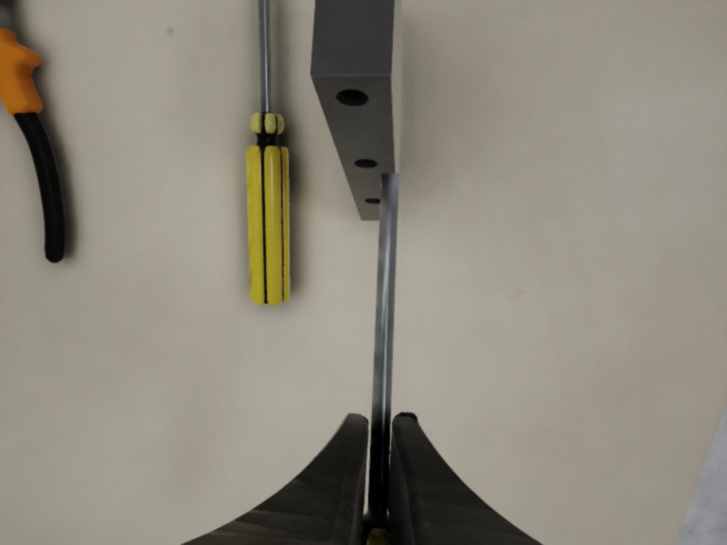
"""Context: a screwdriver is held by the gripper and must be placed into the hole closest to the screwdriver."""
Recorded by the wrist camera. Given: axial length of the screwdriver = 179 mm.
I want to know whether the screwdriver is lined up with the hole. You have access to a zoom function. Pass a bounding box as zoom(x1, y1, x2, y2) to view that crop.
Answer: zoom(310, 120, 450, 260)
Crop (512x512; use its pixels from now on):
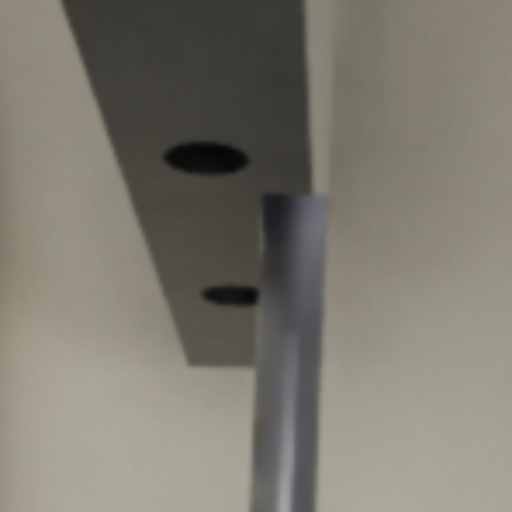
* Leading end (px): (294, 196)
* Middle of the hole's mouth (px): (206, 159)
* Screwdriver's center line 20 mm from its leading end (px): (285, 449)
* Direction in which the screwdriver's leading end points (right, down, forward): [0.04, -0.99, 0.16]
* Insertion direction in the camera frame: [0.05, -0.99, 0.14]
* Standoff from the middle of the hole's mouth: 3 mm
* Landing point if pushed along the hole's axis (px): (295, 160)
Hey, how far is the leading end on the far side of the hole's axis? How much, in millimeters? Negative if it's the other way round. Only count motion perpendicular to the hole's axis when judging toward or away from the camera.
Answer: 0
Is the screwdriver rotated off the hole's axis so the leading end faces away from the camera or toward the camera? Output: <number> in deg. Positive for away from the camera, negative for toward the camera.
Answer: +1
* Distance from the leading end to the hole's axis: 7 mm
